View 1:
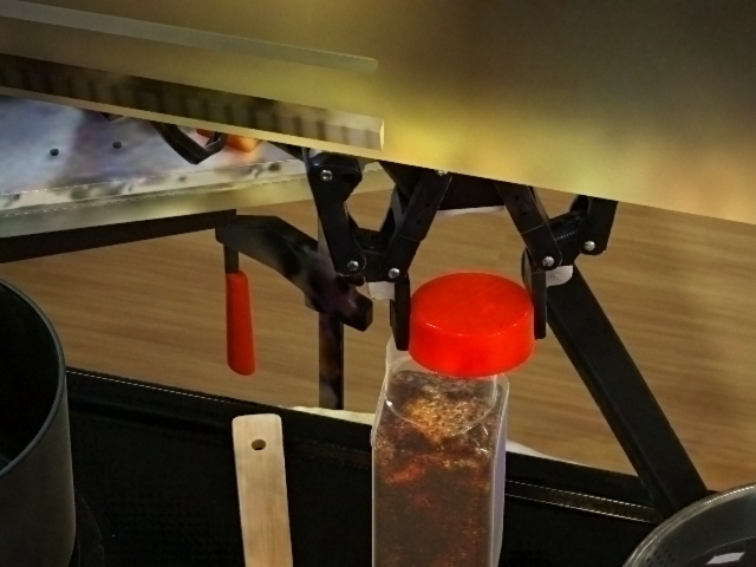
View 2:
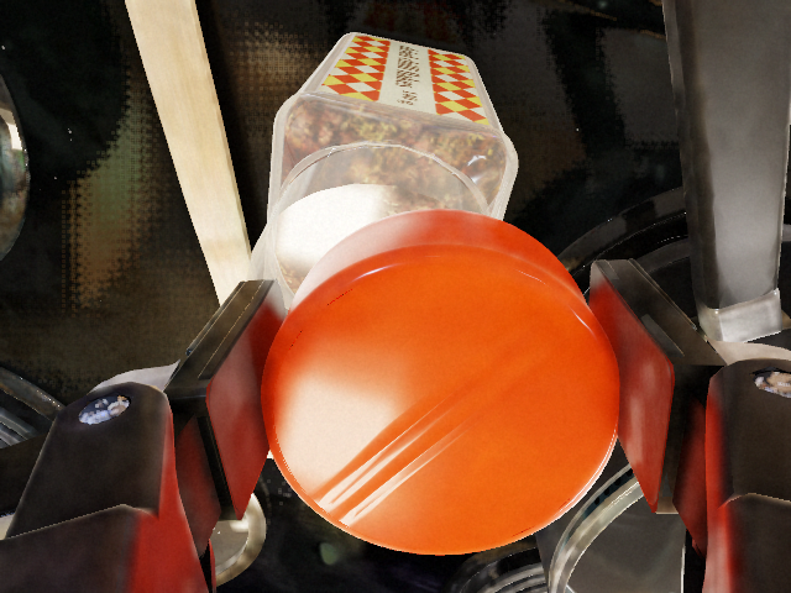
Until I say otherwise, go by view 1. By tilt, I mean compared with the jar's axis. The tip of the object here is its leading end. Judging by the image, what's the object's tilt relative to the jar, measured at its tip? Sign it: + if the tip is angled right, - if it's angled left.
2°
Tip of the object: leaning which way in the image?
Right
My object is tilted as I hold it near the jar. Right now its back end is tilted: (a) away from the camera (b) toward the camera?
a
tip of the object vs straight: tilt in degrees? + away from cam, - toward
-11°
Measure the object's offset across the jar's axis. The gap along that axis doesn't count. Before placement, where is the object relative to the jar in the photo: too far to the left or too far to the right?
It's too far to the right.
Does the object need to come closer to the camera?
No.
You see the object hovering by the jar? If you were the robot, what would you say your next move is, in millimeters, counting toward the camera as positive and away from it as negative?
-4.2 mm
